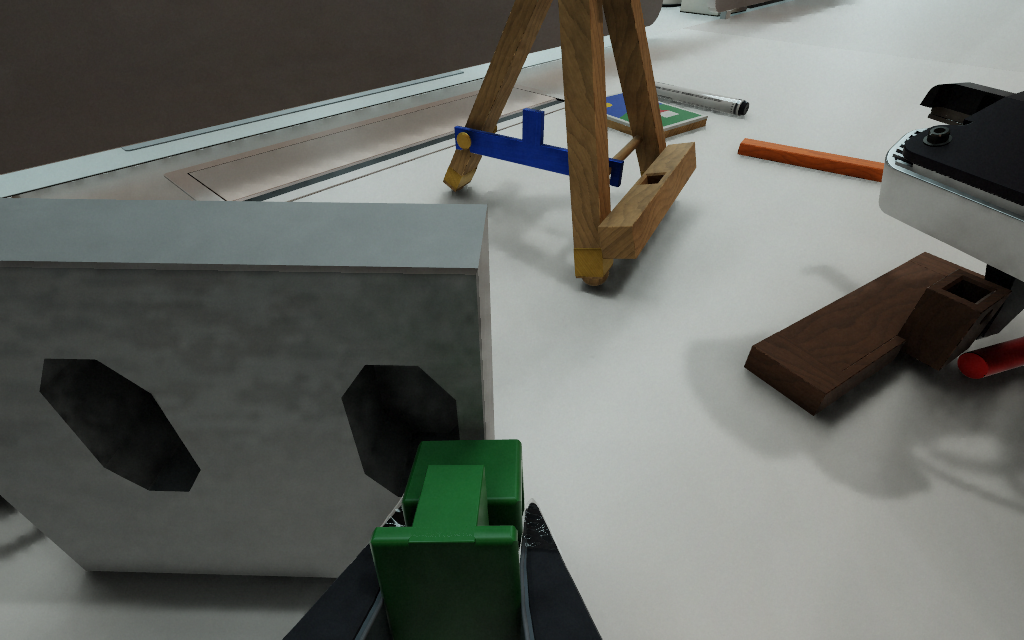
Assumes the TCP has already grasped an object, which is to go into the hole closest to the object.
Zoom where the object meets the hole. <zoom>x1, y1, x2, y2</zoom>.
<zoom>300, 240, 700, 640</zoom>
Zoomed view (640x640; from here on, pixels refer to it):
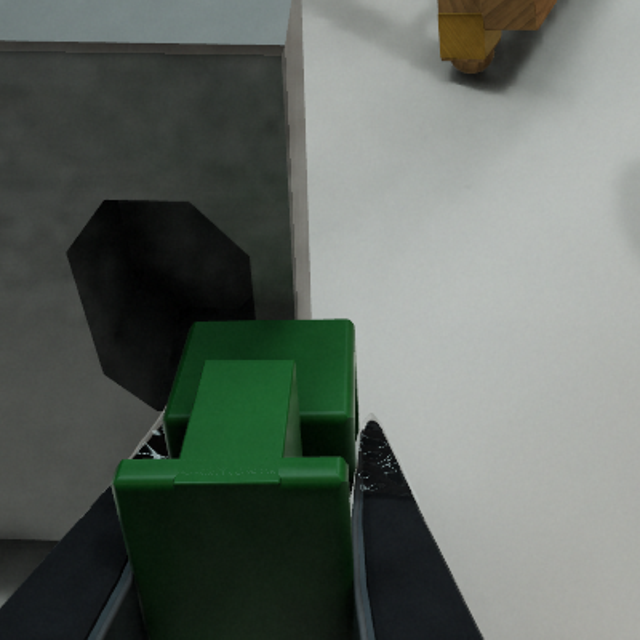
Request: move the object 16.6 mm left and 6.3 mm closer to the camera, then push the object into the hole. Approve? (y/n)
No. Swing the object's rear end 3° right and 13° farther from the camera, pivoting on its leading end. Then make that move, and guide it straight in.
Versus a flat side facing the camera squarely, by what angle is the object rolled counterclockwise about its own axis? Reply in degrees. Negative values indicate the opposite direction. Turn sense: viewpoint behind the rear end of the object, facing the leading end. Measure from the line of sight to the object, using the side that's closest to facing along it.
10
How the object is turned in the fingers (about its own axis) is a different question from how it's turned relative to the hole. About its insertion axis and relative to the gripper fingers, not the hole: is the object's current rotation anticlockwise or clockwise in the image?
anticlockwise
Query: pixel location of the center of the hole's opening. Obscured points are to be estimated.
(170, 319)
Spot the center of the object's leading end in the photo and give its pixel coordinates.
(280, 394)
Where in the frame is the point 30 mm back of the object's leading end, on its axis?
(253, 599)
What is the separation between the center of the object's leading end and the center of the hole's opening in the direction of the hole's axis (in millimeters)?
5.3 mm
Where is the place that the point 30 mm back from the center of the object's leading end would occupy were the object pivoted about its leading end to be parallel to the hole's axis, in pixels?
(257, 632)
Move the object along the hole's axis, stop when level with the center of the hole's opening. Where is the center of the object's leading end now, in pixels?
(283, 362)
